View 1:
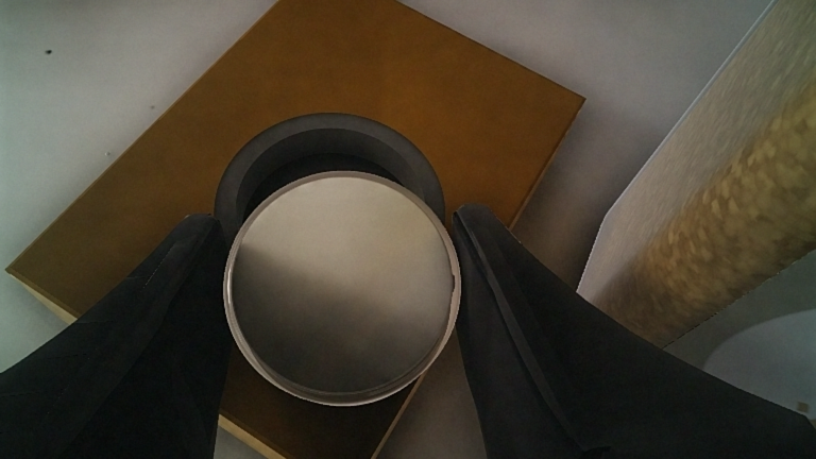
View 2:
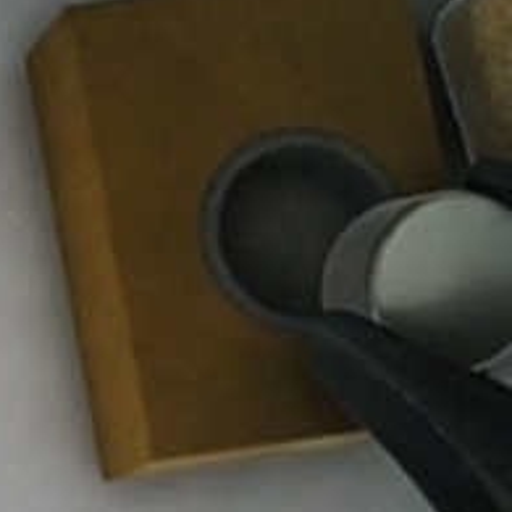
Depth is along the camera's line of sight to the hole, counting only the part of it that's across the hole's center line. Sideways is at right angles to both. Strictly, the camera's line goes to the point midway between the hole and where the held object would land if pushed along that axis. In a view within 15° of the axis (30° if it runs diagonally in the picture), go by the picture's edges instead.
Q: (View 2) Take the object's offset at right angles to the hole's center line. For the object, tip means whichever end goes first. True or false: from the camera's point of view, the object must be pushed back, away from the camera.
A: False
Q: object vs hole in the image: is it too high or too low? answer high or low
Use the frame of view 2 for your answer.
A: low
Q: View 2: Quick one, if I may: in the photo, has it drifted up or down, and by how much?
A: Down, 22.1 mm
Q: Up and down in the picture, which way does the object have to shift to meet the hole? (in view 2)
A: Up
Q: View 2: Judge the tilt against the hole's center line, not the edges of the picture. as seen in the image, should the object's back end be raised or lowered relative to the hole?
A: it should be raised.
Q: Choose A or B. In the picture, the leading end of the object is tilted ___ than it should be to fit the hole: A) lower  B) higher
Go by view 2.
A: B
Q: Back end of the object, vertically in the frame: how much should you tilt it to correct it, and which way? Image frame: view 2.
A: 11.7°, up
